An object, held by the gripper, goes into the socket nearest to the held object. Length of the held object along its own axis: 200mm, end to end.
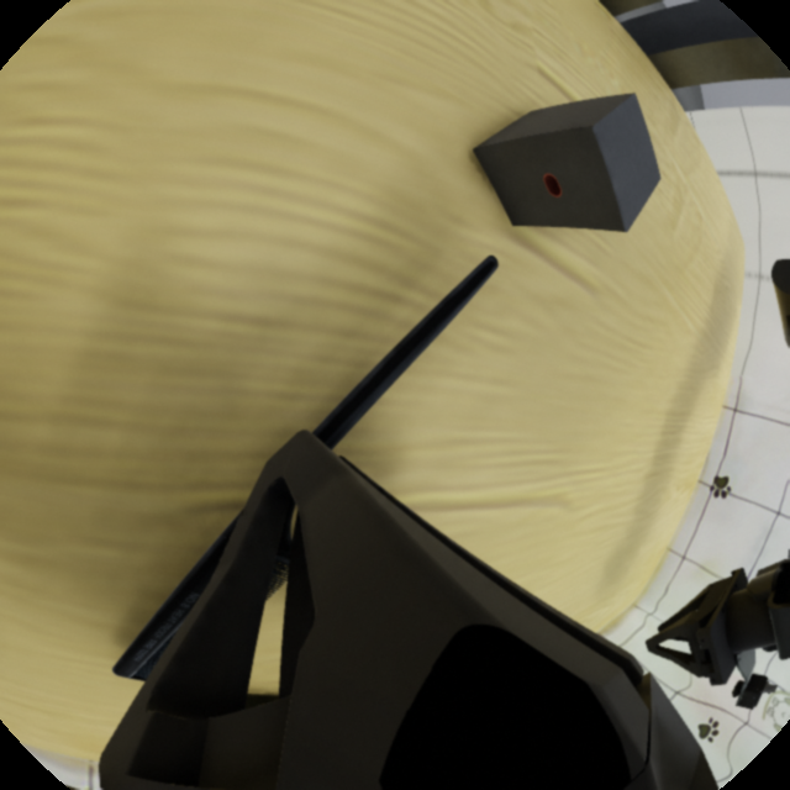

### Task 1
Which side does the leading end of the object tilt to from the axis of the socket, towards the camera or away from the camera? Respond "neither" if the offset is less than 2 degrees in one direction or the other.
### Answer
Towards

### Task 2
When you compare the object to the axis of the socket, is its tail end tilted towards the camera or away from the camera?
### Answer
Away

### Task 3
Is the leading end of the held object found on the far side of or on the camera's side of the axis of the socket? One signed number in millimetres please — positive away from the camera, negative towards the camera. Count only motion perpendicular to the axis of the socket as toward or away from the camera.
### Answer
+2.9

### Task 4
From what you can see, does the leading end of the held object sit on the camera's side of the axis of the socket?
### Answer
No

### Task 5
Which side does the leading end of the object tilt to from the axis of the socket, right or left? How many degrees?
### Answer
Right, 1 degree

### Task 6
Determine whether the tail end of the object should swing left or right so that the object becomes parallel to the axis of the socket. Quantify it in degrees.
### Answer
Right, 1 degree
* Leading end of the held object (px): (496, 259)
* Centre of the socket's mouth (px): (552, 185)
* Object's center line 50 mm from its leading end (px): (361, 396)
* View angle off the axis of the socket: 41 degrees
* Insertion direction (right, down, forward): [0.67, -0.73, 0.11]
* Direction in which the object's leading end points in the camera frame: [0.69, -0.72, 0.05]
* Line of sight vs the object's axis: 60 degrees
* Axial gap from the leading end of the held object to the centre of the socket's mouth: 34.5 mm
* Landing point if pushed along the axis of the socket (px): (556, 197)
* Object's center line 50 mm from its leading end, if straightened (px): (364, 398)
